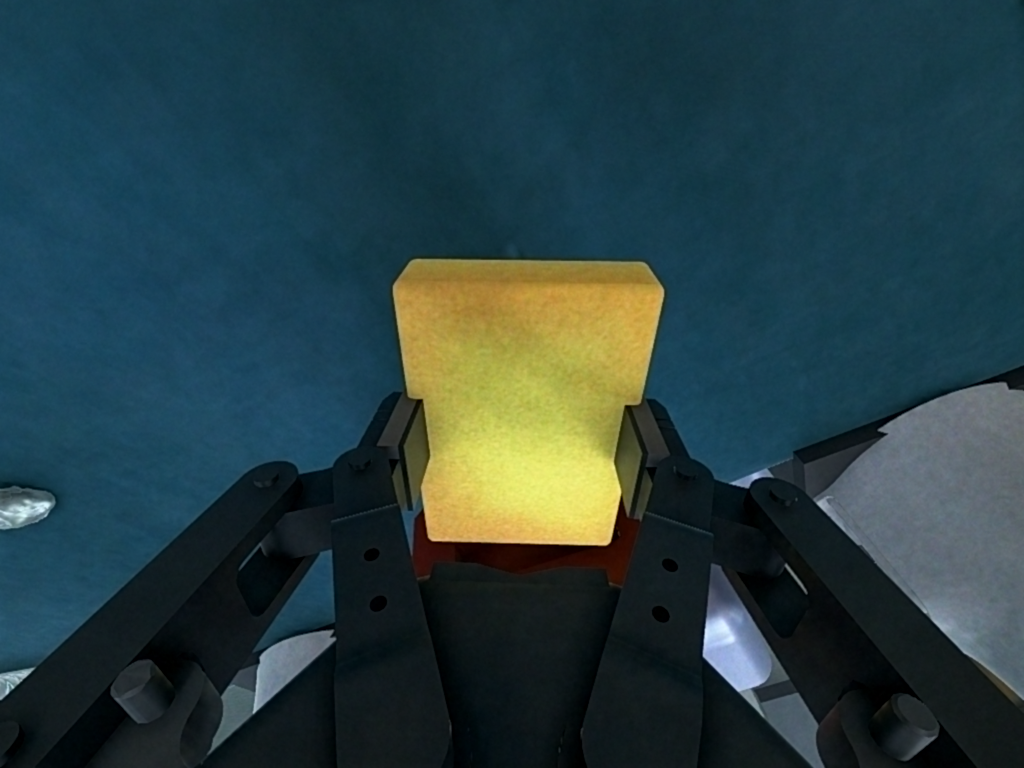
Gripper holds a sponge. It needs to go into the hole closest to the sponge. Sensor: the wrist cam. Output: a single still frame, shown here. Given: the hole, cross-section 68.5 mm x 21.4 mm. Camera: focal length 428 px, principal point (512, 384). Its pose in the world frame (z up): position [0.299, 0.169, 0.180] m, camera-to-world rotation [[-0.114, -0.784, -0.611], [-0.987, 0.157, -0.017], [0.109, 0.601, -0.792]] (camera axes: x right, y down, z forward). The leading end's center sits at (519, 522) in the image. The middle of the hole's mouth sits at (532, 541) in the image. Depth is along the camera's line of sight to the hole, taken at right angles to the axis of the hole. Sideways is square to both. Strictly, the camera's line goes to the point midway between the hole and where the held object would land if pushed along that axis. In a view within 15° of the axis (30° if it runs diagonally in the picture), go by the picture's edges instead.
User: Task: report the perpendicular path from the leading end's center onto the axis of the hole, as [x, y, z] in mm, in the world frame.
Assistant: [0.1, -0.7, -1.0]
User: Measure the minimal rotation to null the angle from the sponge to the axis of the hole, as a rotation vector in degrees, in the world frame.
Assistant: [1, -3, 18]
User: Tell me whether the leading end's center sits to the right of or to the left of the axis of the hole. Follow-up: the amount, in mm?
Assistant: left, 1.0 mm
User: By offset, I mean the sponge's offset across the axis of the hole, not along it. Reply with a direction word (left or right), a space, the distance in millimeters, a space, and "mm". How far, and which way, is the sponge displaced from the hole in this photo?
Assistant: left 1.0 mm
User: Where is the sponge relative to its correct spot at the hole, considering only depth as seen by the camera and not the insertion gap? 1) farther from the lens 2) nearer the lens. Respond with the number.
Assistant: 2
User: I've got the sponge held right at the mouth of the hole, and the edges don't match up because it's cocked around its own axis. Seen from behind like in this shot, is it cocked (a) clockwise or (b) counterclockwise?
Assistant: a
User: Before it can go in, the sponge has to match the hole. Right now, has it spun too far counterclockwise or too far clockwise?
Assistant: clockwise
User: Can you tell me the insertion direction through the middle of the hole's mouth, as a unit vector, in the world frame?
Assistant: [-0.98, -0.21, 0.00]
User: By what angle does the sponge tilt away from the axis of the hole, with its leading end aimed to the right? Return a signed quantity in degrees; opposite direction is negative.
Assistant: -18.5
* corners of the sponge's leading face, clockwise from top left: (437, 500), (602, 504), (610, 547), (428, 542)
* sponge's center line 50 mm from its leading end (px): (519, 421)
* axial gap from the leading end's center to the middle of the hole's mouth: 16.0 mm
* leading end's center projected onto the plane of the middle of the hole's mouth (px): (531, 543)
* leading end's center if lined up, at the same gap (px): (520, 519)
